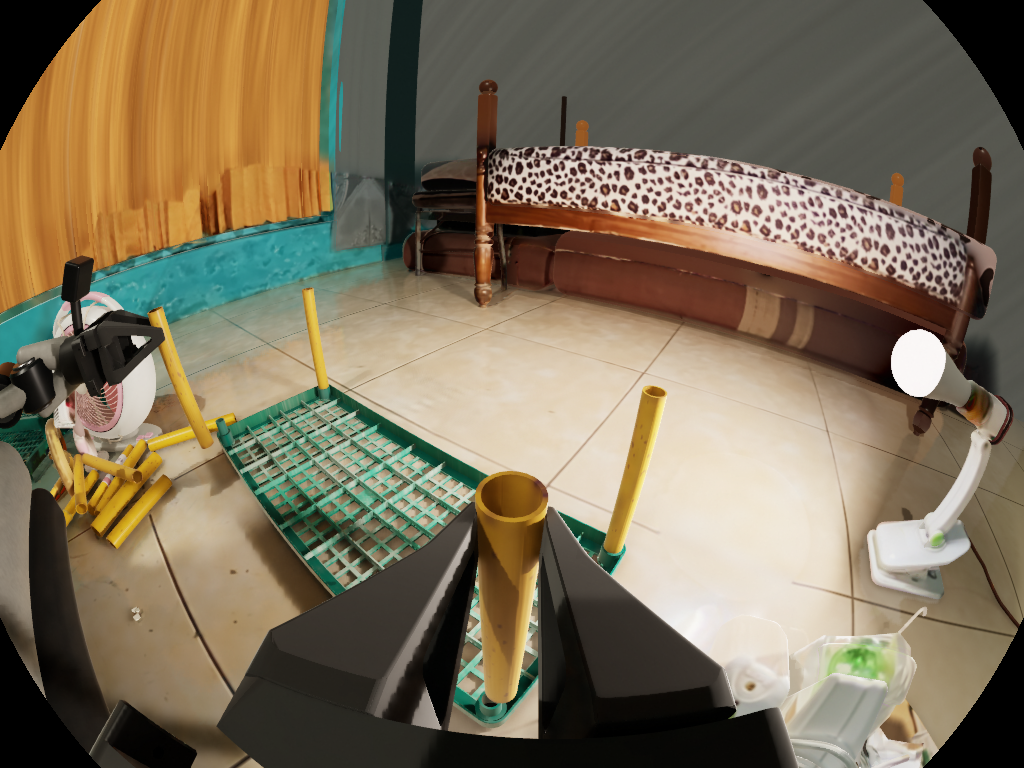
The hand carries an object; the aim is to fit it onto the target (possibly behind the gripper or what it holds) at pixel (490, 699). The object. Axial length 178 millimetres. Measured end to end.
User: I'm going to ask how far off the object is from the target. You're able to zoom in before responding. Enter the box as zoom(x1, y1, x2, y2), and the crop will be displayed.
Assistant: zoom(440, 630, 540, 730)
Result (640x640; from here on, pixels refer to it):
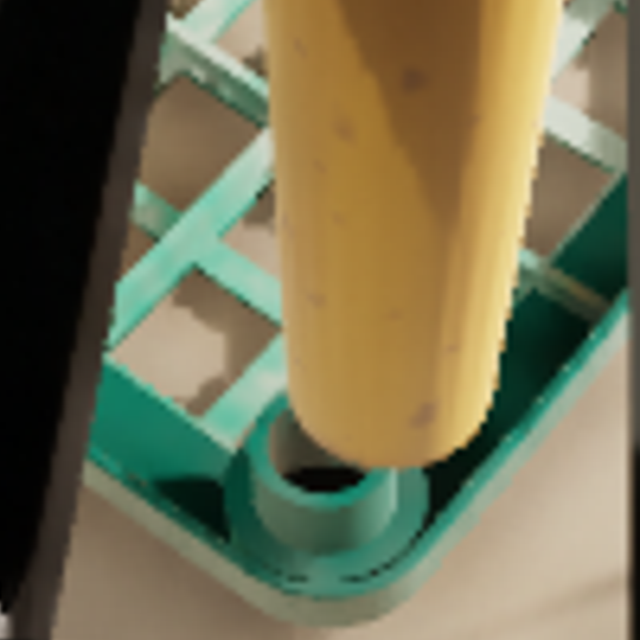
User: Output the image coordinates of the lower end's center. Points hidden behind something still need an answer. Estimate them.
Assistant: (390, 380)
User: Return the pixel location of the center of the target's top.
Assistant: (322, 444)
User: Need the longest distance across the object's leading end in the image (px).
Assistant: 206 px
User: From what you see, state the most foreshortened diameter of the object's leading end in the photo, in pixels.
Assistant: 177 px
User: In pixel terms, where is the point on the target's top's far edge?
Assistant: (322, 381)
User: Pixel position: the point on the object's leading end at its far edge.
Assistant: (388, 292)
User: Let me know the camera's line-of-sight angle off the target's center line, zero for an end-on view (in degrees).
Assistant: 16 deg
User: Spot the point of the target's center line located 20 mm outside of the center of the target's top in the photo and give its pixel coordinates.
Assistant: (320, 395)
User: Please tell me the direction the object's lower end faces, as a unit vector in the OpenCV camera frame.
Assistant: [-0.04, 0.88, 0.48]
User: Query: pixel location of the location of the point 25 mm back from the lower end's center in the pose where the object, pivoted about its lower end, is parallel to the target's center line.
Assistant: (392, 302)
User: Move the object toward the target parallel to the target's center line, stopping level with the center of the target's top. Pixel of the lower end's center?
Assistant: (387, 464)
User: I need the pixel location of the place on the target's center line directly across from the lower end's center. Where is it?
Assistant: (318, 358)
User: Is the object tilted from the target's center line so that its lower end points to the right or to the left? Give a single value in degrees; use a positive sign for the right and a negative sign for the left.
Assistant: 0
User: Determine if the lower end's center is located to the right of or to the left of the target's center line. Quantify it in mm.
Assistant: right, 6.8 mm
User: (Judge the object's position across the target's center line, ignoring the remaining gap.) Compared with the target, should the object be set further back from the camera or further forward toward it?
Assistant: Further back
